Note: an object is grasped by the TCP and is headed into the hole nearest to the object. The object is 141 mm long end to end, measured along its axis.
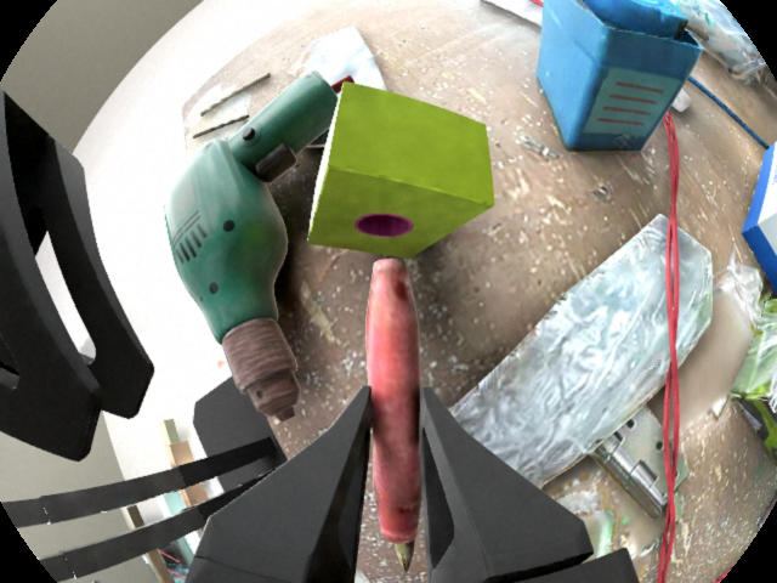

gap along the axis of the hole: 15 mm

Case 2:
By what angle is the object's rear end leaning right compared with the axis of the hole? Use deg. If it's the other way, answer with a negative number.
4.6
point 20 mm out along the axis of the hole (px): [380, 274]

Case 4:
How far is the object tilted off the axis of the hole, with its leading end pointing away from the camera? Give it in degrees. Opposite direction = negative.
0.7

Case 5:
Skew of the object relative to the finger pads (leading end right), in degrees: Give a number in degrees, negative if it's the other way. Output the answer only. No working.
-3.0
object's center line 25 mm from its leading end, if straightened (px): [385, 327]
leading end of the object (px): [389, 263]
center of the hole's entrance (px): [383, 226]
